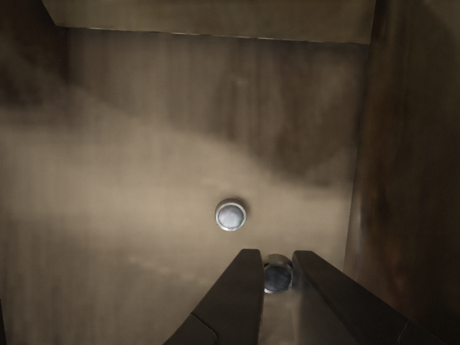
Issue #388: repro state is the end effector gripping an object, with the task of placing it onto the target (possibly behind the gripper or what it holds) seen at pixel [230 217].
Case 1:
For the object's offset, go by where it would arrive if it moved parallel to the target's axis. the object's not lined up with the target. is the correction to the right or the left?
to the left
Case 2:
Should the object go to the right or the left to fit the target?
It should go to the left.
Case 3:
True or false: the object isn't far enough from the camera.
False
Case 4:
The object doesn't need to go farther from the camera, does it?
No, it doesn't.
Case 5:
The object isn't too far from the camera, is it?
Yes, it is.
